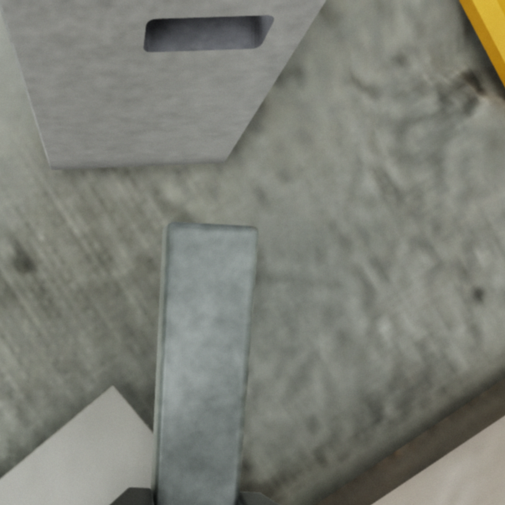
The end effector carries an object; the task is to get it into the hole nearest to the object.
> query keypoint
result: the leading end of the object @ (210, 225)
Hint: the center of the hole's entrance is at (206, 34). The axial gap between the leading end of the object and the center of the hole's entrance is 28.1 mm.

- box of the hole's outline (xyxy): [142, 14, 276, 52]
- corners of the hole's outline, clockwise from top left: (146, 19), (276, 14), (259, 48), (142, 52)
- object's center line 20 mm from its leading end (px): (202, 356)
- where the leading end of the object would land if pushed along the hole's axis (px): (204, 28)

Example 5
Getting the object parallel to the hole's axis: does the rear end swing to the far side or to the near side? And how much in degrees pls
4 deg to the near side

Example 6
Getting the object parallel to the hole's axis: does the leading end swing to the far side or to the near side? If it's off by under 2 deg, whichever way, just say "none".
far side

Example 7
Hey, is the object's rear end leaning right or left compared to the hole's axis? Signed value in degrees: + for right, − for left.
-5

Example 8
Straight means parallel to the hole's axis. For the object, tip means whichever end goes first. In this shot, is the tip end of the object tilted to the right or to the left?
It's tilted to the right.

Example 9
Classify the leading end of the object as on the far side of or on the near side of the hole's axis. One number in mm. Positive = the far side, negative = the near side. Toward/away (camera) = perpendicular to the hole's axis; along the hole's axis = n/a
-2.2

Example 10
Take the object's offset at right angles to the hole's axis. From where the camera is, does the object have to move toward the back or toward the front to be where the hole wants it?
back
